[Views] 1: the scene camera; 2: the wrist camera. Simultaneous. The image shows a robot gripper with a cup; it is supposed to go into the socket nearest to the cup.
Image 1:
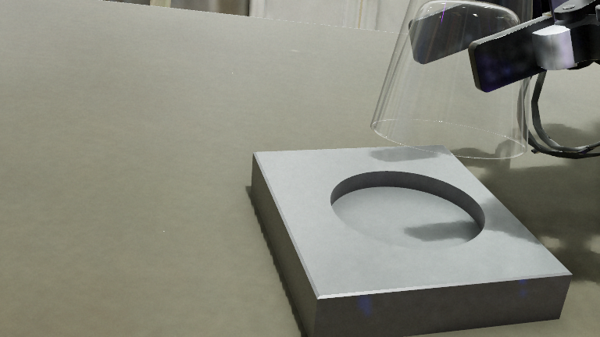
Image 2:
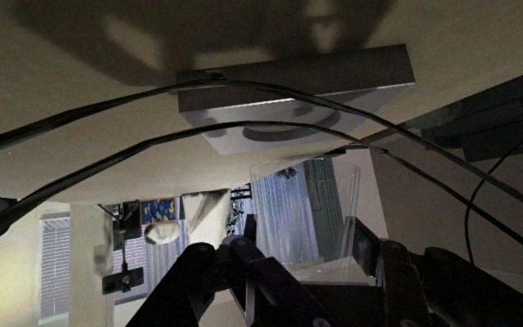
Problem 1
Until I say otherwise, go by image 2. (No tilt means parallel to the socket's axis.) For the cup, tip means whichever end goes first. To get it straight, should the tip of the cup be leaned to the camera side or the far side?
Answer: Lean it 6° to the camera side.

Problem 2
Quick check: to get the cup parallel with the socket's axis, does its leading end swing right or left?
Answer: Left

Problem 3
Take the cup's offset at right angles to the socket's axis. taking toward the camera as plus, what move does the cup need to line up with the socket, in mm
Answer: -15 mm

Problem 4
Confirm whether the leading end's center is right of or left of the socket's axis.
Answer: Right
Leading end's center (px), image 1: (447, 137)
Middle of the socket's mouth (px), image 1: (406, 206)
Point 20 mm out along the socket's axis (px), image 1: (412, 171)
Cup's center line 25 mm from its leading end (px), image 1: (456, 86)
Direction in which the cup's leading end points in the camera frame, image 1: [-0.11, 0.95, 0.28]
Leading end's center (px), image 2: (302, 171)
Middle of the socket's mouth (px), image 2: (290, 127)
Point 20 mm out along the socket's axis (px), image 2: (294, 151)
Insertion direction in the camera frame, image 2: [-0.13, -0.98, 0.16]
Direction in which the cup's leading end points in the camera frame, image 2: [0.04, -0.97, 0.24]
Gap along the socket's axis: 38 mm
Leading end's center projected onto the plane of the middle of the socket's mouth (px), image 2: (294, 121)
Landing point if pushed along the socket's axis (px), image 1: (434, 205)

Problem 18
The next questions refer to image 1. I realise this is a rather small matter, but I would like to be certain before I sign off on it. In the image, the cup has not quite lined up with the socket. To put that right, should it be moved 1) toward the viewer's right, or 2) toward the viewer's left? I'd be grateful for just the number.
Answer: 2

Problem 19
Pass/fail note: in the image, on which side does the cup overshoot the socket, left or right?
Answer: Right
